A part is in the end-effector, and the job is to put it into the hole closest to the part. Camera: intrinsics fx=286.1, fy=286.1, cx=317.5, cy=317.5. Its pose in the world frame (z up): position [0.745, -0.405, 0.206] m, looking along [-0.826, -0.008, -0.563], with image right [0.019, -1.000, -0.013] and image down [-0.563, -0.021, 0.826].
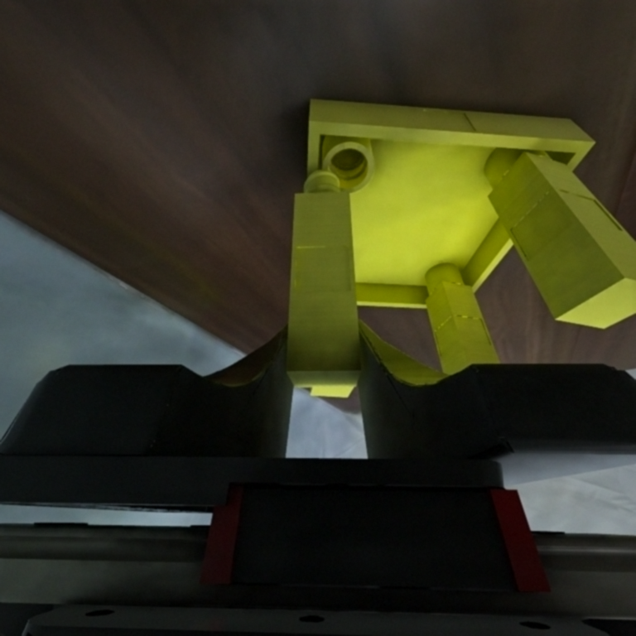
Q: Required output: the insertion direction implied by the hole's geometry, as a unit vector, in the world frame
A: [0.00, 0.00, -1.00]
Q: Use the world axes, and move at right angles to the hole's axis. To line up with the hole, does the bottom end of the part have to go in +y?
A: No
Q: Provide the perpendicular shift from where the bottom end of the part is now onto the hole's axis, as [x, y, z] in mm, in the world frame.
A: [6.9, -15.2, 0.0]
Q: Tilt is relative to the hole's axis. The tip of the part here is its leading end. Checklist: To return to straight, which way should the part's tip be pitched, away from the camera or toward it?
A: The tip should be pitched 8.7° away from the camera.
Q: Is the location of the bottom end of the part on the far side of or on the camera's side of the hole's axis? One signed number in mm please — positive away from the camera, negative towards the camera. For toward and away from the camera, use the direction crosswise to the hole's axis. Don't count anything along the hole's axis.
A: +5.2
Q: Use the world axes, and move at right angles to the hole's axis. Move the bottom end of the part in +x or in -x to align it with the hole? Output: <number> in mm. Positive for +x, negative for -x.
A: +6.9
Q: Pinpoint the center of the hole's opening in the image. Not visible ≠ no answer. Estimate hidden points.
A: (347, 169)
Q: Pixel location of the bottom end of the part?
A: (322, 183)
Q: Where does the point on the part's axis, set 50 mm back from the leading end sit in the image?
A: (323, 246)
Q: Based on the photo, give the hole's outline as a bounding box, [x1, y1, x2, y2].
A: [327, 148, 368, 188]
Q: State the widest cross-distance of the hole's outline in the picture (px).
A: 42 px
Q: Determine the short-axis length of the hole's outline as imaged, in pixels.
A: 38 px
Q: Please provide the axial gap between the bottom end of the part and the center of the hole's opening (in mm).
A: 4.0 mm
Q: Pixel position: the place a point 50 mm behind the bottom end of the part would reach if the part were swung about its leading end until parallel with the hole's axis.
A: (322, 236)
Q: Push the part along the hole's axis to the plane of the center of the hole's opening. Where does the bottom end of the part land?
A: (322, 179)
